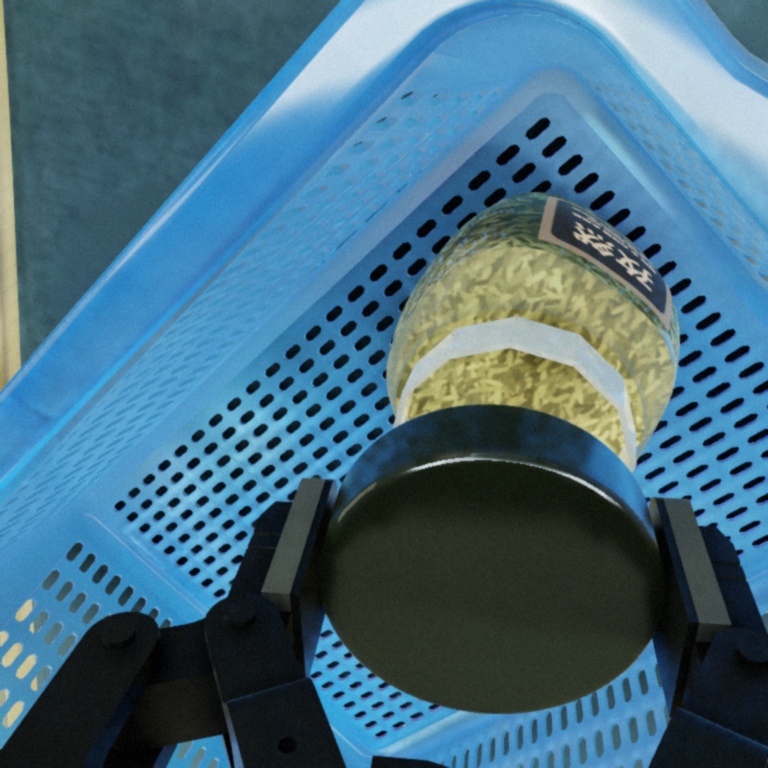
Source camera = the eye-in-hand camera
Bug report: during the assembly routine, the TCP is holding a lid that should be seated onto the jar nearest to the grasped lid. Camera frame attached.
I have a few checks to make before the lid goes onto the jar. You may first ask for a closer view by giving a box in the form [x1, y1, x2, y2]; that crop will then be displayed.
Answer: [270, 220, 740, 690]
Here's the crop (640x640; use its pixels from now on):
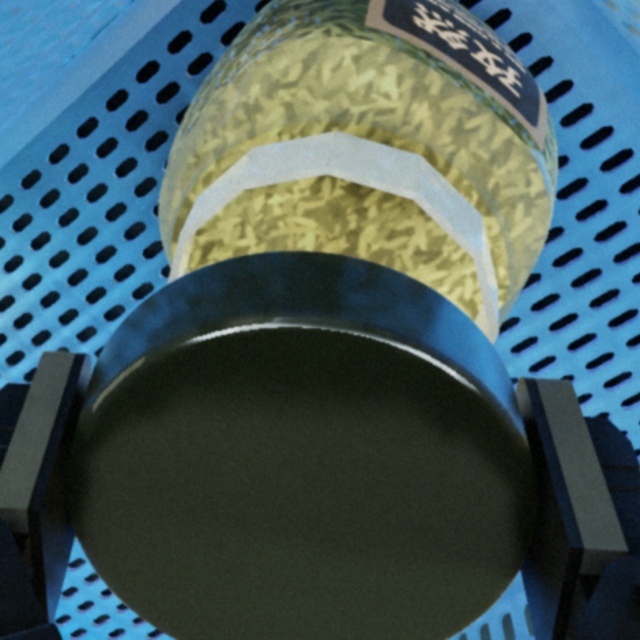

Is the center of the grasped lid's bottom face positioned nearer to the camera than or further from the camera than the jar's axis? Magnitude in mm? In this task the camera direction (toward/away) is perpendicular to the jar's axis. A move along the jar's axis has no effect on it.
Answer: Further, 0.6 mm

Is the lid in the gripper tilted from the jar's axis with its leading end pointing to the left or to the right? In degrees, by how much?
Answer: Left, 7 deg

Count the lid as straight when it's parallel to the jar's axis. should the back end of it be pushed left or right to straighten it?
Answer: left

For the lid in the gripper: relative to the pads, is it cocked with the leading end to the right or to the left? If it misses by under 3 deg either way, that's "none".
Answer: none

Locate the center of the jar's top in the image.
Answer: (324, 317)

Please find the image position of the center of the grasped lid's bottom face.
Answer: (297, 432)

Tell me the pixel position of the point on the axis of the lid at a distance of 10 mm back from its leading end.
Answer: (296, 477)

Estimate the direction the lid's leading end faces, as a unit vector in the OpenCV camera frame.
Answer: [0.12, -0.48, 0.87]

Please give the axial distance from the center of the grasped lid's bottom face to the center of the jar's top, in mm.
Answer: 31.2 mm

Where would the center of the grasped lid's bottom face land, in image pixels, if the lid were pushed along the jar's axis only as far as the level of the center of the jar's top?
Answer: (321, 319)

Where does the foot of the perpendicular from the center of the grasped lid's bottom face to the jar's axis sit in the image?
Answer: (300, 430)

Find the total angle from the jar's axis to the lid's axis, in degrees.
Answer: 7 deg
